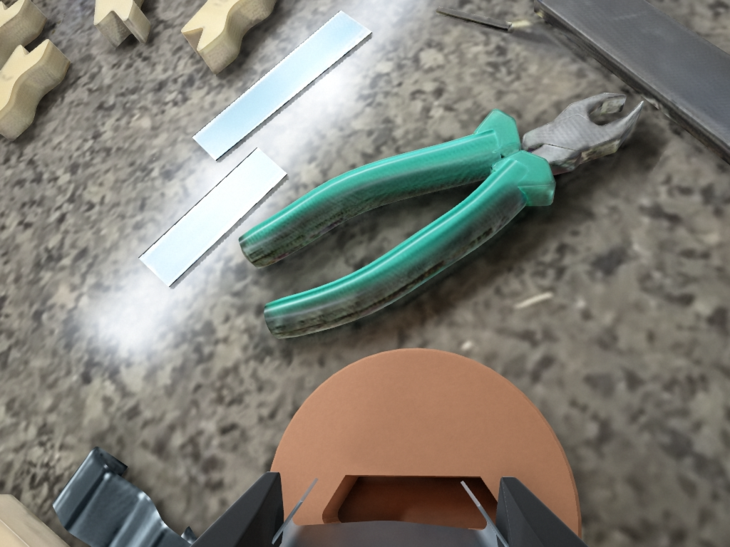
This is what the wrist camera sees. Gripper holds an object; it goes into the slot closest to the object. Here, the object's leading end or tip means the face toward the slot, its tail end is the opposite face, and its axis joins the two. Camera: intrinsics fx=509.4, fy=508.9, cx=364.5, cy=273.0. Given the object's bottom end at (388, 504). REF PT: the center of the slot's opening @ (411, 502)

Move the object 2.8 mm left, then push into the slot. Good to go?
No. That move goes the wrong way. Tilt the object's tail end 11 deg left and 12 deg up in the image, pivoting on its leading end. Move the object 2.8 mm right. Then push it straight in.

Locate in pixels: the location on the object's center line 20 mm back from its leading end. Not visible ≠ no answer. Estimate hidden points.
(389, 529)

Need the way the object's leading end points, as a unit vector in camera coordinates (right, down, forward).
[0.04, 0.20, 0.98]

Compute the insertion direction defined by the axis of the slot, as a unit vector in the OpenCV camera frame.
[0.24, 0.38, 0.89]

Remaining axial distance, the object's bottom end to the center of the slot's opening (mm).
Unclear when looking along the axis: probably 6 to 21 mm. A look from the side would help.

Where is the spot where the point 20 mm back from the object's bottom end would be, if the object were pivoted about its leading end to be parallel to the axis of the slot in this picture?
(368, 507)

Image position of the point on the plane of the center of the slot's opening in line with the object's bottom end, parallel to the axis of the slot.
(400, 503)
